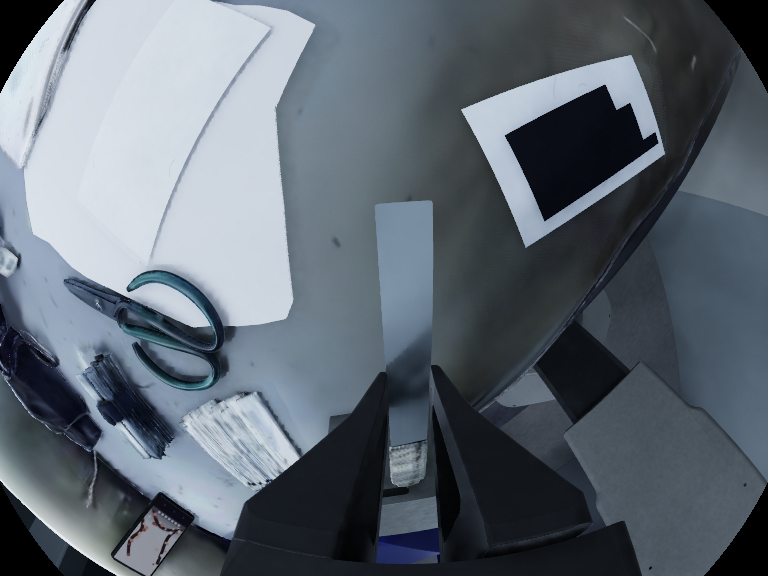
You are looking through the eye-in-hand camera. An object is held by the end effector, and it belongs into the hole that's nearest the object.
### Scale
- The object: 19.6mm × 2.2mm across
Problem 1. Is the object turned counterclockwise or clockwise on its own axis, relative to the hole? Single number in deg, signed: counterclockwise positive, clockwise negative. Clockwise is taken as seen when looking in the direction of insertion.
+8

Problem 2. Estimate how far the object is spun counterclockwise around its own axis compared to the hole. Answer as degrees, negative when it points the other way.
+8

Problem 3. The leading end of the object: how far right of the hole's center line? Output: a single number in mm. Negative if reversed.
+11.8

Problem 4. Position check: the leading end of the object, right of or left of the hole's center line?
Right

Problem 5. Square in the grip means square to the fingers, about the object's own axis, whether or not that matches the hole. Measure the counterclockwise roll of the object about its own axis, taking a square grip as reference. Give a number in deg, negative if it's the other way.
+14

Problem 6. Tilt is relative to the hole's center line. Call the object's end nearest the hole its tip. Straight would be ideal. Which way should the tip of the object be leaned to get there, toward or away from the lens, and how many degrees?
Toward the lens, 3°

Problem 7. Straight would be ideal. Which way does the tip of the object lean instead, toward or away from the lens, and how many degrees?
Away from the lens, 3°

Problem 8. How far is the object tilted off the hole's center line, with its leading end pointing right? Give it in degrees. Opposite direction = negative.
-9

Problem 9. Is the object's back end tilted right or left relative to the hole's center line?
Right
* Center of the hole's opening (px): [389, 492]
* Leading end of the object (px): [408, 484]
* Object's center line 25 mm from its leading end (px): [408, 463]
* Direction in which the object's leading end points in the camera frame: [0.05, 0.91, 0.40]
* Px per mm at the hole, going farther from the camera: 1.4
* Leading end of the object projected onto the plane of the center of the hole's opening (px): [409, 487]
